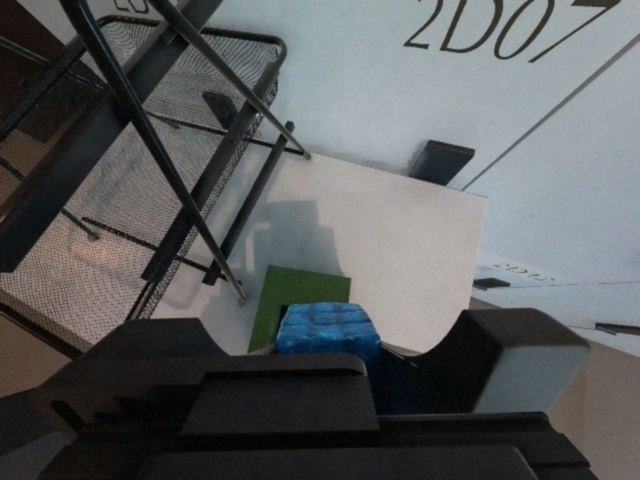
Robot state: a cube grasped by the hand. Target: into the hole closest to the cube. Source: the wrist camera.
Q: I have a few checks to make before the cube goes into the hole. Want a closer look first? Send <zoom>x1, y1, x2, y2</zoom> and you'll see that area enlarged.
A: <zoom>220, 240, 450, 470</zoom>
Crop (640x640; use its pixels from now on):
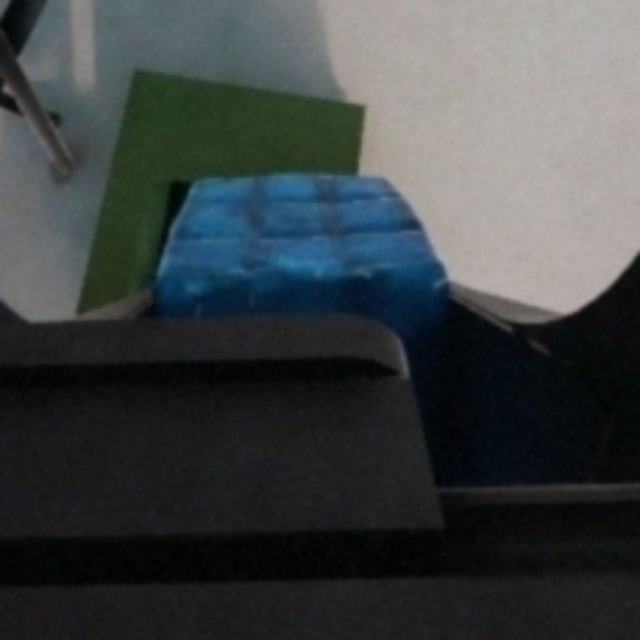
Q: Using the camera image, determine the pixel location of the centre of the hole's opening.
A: [217, 278]
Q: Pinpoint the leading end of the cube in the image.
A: [294, 269]
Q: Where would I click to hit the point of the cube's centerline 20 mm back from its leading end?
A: [296, 305]
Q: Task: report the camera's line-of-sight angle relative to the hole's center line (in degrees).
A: 16°
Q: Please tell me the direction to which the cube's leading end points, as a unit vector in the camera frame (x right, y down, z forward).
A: [0.00, 0.03, 1.00]
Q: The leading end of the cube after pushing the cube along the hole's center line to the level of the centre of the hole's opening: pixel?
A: [300, 250]
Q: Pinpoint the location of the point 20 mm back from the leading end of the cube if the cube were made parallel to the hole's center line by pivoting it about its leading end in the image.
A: [289, 284]
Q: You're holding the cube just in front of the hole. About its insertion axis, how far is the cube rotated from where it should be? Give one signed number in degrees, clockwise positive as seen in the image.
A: -10°
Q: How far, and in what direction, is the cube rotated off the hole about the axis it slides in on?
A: 10 degrees counterclockwise
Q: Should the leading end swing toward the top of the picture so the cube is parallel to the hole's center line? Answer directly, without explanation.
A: No
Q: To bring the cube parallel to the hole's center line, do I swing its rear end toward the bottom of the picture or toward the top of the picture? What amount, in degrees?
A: Up, 15°
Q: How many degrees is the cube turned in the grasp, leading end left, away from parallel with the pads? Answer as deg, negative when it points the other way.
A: 0
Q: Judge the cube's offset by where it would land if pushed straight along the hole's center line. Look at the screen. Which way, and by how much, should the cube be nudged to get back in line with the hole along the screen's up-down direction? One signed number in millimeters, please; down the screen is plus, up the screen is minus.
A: +10.2 mm
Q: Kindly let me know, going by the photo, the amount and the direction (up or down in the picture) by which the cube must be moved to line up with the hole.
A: Down, 10.2 mm
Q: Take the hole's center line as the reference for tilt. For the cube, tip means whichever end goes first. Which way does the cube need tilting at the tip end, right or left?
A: Right
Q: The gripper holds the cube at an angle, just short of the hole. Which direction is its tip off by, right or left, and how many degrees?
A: Left, 5 degrees
